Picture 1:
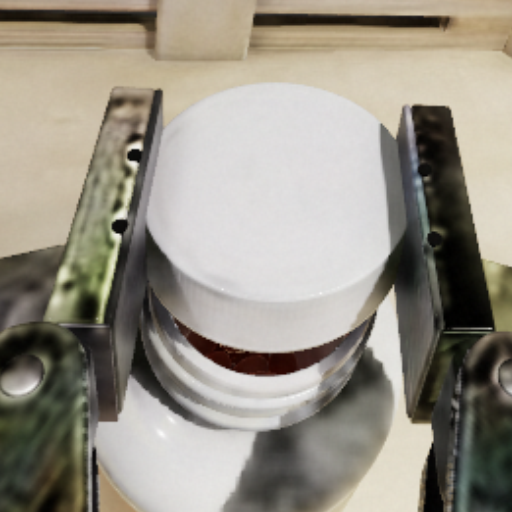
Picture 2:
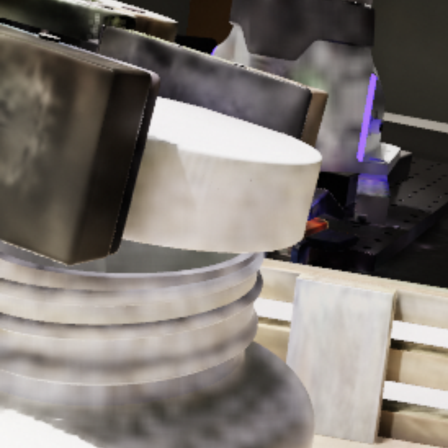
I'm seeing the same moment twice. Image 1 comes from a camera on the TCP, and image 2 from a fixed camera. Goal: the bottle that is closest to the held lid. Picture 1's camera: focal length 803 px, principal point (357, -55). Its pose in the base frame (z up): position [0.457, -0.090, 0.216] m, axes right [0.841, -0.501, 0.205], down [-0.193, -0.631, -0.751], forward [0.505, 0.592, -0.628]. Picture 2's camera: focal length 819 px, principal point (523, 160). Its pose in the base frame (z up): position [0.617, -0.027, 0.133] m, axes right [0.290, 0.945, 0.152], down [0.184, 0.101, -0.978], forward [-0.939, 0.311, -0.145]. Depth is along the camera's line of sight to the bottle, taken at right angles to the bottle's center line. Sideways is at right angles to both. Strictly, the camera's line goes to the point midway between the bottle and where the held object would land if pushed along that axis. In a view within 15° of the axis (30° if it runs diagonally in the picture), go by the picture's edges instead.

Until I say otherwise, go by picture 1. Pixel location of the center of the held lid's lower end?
(274, 226)
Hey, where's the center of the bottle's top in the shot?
(266, 267)
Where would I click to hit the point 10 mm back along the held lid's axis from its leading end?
(278, 183)
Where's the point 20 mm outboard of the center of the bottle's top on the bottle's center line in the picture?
(285, 195)
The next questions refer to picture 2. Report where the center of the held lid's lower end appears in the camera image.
(154, 202)
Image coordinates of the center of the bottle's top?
(129, 237)
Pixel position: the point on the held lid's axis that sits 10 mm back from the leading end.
(172, 131)
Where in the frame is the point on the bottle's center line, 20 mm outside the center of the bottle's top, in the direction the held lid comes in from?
(141, 91)
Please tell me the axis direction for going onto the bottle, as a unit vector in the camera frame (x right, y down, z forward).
[-0.15, 0.98, 0.14]
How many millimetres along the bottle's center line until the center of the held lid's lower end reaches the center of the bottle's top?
6 mm
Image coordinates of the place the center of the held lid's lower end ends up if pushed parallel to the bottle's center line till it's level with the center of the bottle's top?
(150, 242)
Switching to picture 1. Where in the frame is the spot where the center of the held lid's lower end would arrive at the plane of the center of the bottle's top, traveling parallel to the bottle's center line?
(269, 245)
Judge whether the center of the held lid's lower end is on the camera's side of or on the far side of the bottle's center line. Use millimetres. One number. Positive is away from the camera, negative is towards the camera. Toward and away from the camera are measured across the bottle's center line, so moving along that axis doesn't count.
4
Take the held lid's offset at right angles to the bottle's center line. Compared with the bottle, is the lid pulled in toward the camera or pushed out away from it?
Pushed out
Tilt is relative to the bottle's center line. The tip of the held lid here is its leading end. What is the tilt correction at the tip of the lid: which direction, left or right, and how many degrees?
Left, 6°
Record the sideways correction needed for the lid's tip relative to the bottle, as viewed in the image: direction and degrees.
Left, 6°
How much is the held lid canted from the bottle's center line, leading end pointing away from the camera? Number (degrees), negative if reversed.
-6
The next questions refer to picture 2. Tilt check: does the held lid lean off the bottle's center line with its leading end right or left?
Left
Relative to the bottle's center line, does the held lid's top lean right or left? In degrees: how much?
8 degrees right
